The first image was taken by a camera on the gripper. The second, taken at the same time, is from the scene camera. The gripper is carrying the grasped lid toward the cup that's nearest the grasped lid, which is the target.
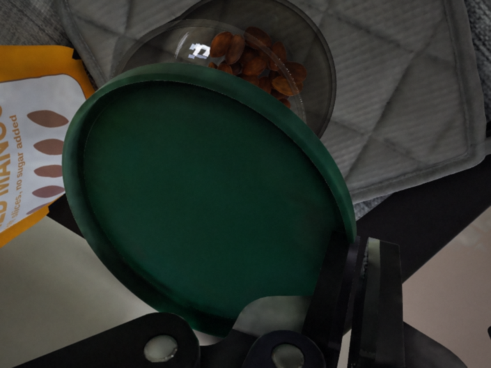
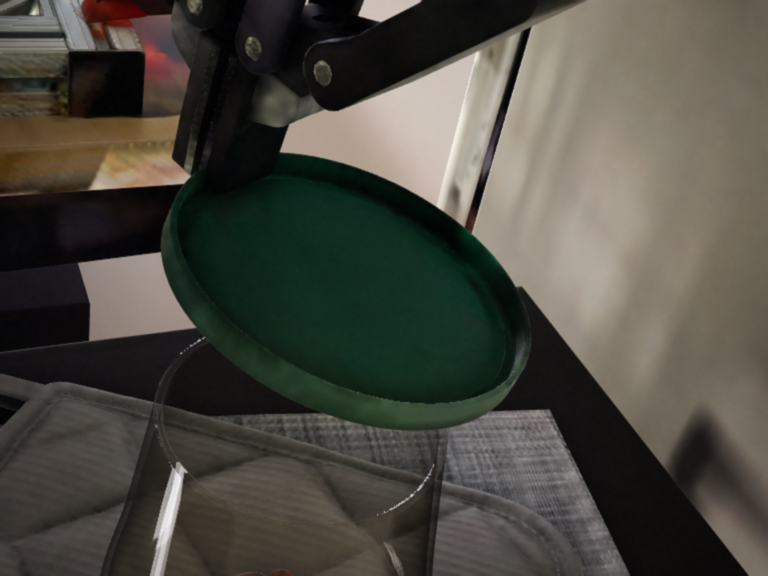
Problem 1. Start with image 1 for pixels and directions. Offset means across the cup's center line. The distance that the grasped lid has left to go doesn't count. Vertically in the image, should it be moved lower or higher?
Higher
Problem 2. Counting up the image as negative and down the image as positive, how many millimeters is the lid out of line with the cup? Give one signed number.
+19 mm
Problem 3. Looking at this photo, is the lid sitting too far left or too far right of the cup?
It's sitting too far right.
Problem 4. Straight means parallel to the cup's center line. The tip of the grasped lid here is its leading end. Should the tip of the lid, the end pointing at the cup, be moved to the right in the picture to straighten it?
No
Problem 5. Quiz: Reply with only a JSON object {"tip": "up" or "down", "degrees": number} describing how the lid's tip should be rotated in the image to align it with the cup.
{"tip": "down", "degrees": 8.4}
